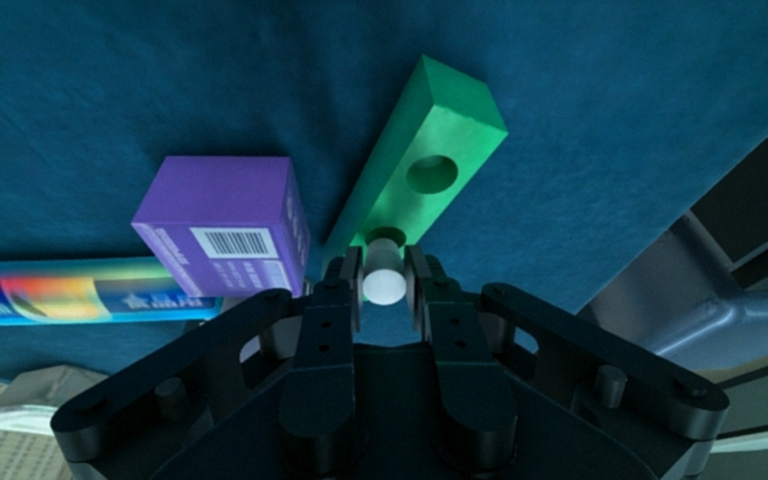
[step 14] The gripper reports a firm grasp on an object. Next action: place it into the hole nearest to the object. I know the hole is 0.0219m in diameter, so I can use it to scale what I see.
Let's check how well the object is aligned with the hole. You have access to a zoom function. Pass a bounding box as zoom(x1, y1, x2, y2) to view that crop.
zoom(320, 190, 450, 320)
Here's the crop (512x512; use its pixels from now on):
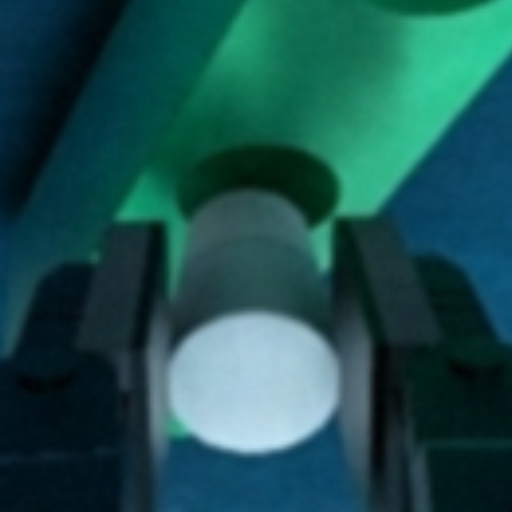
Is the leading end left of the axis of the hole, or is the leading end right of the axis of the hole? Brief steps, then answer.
Leading end at (247, 242), hole at (258, 196)
Gap along the axis ≈ 4.9 mm
Pushed straight in, it lands at (246, 212)
Its miss has a component of 13.2 px left
Scale that way ≈ 7.48 px/mm
Offset = 13.2 / 7.48 = 1.8 mm
So: left
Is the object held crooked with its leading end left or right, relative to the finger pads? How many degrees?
0°
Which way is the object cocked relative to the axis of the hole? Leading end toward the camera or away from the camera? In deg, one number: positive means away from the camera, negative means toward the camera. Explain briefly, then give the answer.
If it were straight, the object would be seen about 55° from end-on
It's seen about 32° from end-on
Its back end leans 55 - 32 = 23° toward the camera, so its leading end points away from the camera
So: 23
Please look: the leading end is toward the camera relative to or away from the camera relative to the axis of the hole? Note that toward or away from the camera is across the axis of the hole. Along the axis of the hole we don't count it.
away
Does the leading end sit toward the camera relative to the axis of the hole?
no
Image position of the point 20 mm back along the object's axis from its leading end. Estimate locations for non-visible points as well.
(251, 332)
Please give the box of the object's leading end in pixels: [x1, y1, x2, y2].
[184, 187, 311, 295]
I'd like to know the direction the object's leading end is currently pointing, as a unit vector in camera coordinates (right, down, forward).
[-0.02, -0.51, 0.86]
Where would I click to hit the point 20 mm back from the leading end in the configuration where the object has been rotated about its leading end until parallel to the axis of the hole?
(255, 374)
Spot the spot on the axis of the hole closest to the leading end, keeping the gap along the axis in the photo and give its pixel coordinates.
(260, 226)
